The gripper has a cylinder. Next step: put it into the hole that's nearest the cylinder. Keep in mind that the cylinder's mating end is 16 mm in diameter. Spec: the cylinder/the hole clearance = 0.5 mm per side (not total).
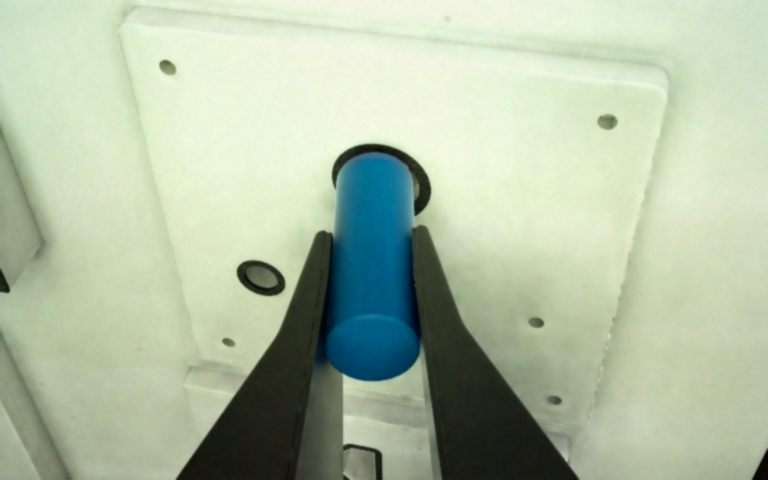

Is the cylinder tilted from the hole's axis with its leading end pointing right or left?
left
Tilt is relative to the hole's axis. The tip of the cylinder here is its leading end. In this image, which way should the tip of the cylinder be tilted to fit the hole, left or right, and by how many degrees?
Right, 11 degrees
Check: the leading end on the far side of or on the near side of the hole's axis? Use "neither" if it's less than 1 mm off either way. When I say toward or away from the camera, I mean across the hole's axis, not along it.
near side
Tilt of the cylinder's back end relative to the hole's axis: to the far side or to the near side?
near side
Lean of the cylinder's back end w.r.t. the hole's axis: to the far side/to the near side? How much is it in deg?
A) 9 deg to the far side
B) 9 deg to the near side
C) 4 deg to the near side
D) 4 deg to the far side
B
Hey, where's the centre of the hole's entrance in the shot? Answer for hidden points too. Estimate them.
(380, 184)
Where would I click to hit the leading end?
(374, 182)
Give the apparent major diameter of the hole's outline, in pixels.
78 px
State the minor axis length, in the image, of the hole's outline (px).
57 px
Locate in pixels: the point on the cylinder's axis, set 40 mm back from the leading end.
(373, 314)
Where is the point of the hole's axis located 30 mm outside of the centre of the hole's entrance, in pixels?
(345, 282)
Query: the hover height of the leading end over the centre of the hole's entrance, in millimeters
6.7 mm
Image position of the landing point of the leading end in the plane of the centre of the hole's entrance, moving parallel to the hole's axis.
(382, 162)
